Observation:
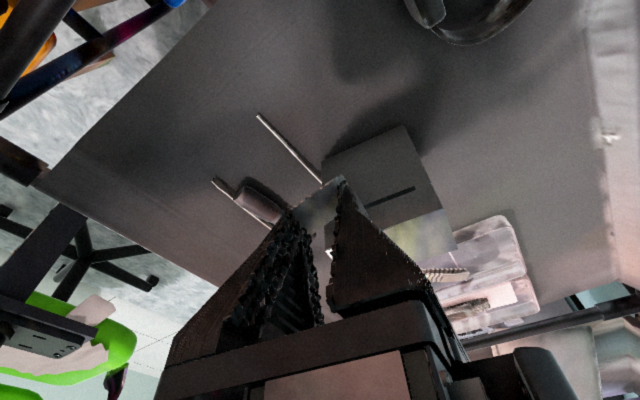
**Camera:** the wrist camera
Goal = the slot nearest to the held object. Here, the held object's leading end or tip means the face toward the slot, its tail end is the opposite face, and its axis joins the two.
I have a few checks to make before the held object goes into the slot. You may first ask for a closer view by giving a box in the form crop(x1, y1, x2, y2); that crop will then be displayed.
crop(230, 150, 450, 370)
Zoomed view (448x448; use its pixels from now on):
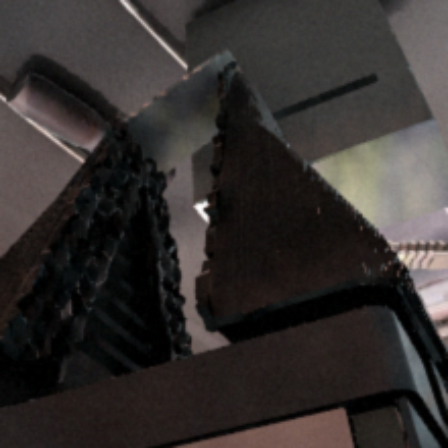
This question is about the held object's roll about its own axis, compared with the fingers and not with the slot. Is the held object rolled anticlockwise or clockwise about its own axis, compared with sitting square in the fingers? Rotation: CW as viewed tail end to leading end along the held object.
anticlockwise
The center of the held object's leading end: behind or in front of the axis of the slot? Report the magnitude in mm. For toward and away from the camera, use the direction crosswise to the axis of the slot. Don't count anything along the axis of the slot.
13 mm in front
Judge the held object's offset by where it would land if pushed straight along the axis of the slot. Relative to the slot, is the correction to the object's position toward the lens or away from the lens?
Away from the lens
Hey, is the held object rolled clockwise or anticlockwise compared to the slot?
anticlockwise
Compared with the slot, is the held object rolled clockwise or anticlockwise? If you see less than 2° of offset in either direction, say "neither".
anticlockwise
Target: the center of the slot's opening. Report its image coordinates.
(320, 98)
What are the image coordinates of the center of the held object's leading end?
(209, 140)
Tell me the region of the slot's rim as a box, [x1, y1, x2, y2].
[265, 72, 379, 123]
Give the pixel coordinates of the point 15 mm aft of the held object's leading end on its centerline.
(180, 100)
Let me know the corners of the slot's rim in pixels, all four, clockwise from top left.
(265, 115), (376, 72), (379, 80), (267, 123)
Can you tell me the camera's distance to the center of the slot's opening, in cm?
17.3 cm
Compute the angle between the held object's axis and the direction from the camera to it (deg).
48
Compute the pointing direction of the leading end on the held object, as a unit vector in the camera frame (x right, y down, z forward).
[0.47, 0.64, 0.61]
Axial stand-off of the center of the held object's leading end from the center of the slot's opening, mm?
19 mm
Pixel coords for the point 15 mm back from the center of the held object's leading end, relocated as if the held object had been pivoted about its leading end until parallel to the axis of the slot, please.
(180, 100)
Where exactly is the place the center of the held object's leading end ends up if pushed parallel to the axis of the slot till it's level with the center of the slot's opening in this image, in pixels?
(242, 184)
